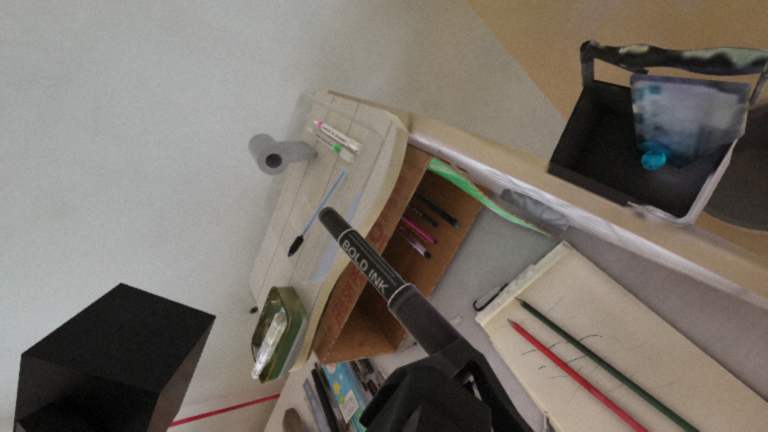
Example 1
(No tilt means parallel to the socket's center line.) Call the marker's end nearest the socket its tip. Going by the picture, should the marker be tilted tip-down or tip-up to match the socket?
tip-down
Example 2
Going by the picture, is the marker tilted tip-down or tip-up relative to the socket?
tip-up
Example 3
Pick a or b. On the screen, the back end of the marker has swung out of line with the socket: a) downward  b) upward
a
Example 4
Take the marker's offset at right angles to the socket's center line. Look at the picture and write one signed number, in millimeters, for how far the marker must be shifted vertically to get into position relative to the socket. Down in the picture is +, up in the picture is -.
+8.1 mm
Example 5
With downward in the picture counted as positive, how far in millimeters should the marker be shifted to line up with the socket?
+8.1 mm
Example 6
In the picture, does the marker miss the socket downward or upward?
It misses upward in the picture.
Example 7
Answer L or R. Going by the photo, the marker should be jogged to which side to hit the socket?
L
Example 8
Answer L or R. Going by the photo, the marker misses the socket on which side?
R
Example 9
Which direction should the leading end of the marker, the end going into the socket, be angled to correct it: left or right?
right
